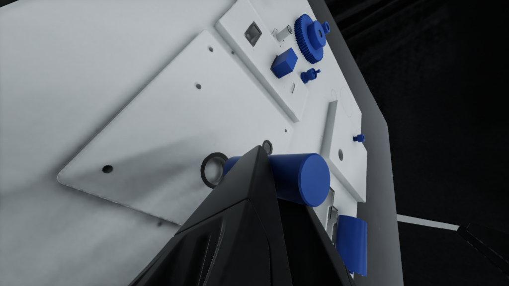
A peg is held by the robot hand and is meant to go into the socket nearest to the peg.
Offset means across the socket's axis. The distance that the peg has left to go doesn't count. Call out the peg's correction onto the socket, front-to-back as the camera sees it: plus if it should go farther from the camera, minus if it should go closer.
-2 mm
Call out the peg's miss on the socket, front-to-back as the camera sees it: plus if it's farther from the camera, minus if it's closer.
+2 mm
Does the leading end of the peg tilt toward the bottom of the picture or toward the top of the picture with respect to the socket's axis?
Up
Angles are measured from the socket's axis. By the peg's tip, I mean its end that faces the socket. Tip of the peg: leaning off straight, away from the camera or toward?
Away
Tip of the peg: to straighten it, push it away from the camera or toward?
Toward
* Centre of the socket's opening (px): (217, 170)
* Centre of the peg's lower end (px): (235, 170)
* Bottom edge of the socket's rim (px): (217, 184)
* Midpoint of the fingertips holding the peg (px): (264, 164)
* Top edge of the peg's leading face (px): (236, 156)
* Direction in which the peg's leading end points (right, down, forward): [-0.59, 0.09, 0.81]
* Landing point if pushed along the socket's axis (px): (220, 171)
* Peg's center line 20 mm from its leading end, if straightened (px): (261, 170)
